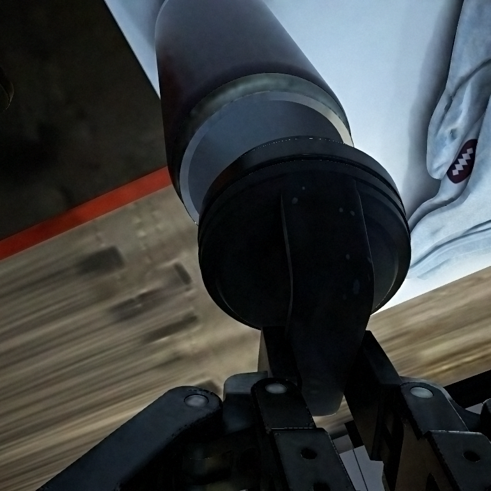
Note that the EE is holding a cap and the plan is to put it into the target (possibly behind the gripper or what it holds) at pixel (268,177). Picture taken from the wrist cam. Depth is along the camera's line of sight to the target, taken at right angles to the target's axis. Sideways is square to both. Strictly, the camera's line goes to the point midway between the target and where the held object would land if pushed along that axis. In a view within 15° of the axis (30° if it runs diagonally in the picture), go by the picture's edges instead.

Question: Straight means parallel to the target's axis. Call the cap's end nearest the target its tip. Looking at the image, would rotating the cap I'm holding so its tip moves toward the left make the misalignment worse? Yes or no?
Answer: No

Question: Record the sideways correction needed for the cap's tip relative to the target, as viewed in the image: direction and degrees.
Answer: Left, 9.9°

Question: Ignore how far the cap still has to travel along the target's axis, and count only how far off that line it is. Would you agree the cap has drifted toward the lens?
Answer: No

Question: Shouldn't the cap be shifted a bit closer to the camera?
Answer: Yes

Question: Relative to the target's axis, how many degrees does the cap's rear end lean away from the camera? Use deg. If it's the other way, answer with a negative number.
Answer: 1.9

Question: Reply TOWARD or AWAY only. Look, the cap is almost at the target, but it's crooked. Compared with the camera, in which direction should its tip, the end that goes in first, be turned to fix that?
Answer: AWAY

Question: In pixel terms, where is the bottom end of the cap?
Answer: [297, 212]

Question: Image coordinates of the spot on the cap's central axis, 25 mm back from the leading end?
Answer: [303, 255]

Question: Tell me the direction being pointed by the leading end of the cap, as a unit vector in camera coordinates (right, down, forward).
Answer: [-0.01, -0.67, 0.74]

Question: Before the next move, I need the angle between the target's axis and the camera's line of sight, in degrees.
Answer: 32.1

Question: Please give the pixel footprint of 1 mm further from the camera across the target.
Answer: 2.0

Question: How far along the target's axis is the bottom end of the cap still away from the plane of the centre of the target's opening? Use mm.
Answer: 27.4 mm

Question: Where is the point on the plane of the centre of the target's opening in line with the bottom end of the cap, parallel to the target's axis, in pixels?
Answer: [282, 177]
